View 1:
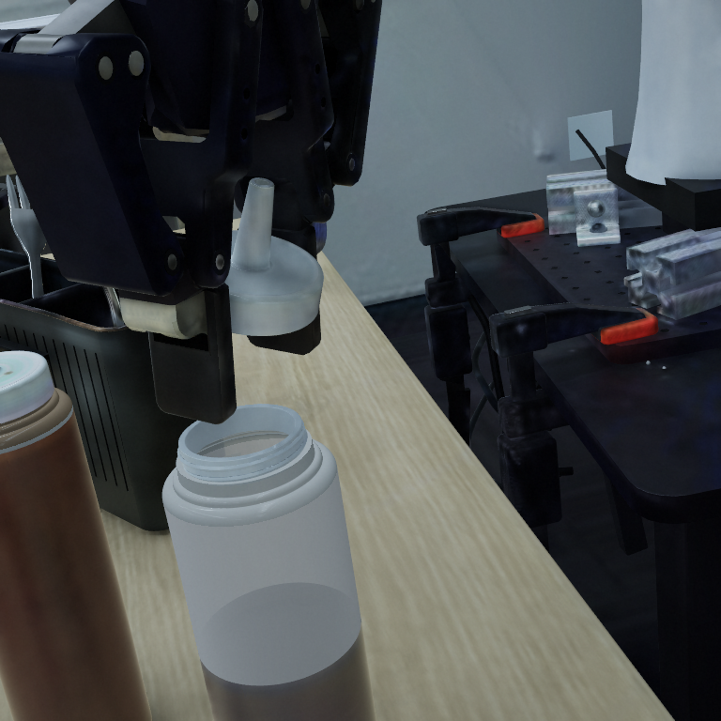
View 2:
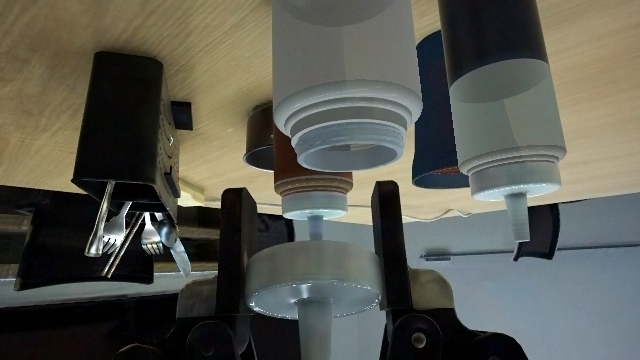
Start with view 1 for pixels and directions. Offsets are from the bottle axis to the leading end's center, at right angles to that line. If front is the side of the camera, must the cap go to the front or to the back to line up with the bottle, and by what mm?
To the front, 10.3 mm.
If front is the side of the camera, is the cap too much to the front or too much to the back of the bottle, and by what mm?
Too much to the back, 10.3 mm.
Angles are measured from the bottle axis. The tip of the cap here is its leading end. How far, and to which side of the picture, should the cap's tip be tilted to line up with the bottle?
16° to the right
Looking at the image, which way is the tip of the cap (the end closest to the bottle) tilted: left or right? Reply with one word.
left
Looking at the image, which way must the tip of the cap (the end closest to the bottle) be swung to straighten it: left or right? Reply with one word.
right
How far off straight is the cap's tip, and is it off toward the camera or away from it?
12°, away from the camera
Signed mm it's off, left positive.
-8.0 mm
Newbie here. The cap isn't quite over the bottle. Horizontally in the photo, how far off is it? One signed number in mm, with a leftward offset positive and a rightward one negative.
-8.0 mm
